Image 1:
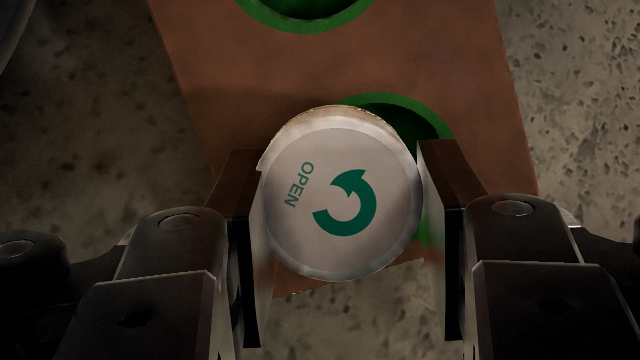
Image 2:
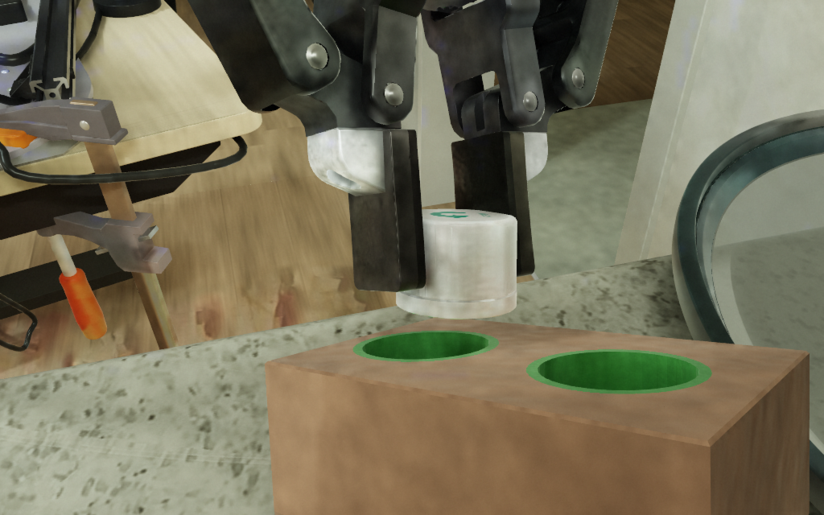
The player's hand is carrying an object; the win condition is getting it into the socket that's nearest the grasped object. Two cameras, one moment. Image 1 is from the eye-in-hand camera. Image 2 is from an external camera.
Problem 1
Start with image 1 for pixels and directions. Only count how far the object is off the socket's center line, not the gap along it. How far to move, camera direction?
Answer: 2.4 mm away from the camera.

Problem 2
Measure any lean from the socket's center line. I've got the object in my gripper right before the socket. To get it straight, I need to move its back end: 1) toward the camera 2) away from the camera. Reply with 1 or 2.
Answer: 2

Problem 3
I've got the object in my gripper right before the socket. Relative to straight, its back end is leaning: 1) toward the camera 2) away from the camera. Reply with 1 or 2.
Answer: 1

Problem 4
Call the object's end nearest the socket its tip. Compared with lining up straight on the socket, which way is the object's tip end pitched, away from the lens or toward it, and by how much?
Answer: Away from the lens, 7°

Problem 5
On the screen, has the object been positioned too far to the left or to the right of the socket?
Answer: It has been positioned too far to the left.

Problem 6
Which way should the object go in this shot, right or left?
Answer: It should go right.

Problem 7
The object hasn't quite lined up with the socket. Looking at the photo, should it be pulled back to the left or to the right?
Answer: It should be pulled back to the right.
